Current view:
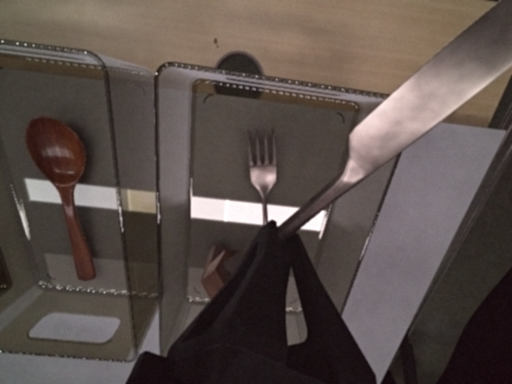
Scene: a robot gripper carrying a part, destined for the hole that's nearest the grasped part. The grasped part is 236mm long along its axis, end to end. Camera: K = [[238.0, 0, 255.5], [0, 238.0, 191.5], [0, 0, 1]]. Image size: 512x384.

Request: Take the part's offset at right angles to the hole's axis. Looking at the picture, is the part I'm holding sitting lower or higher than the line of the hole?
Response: lower

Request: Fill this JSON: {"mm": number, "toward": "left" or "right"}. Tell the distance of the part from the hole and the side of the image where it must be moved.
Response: {"mm": 4.5, "toward": "right"}

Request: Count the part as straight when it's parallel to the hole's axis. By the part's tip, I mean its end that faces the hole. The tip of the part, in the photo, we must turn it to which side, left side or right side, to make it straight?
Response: right

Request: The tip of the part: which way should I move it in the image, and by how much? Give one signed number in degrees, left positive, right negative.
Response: -7°

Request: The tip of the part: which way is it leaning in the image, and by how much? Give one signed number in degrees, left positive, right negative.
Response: 7°

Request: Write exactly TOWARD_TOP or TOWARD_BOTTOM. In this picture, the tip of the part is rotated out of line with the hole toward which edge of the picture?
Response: TOWARD_BOTTOM
